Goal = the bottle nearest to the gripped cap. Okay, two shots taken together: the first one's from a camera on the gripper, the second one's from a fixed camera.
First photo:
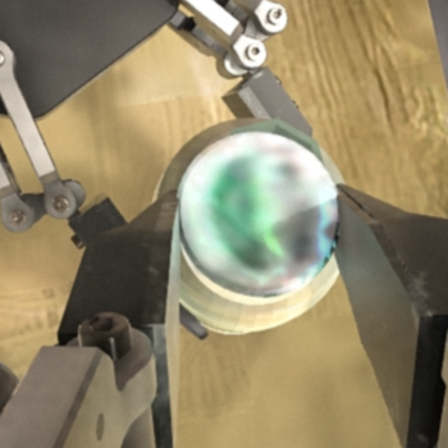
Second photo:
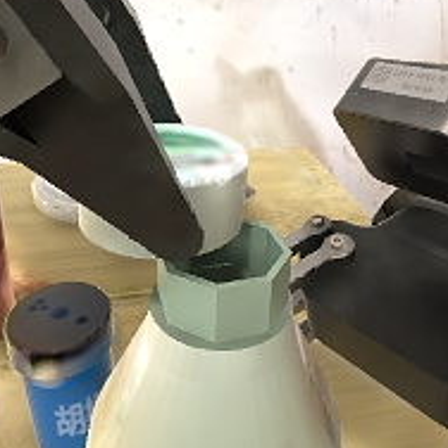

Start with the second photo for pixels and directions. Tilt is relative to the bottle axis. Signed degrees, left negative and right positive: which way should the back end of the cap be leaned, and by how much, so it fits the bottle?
-3°

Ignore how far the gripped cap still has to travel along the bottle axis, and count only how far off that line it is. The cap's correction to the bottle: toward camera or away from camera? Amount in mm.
Toward camera, 4 mm.

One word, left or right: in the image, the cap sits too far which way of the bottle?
left

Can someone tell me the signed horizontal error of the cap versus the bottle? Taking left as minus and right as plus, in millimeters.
-12 mm

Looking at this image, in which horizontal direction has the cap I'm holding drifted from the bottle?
To the left.
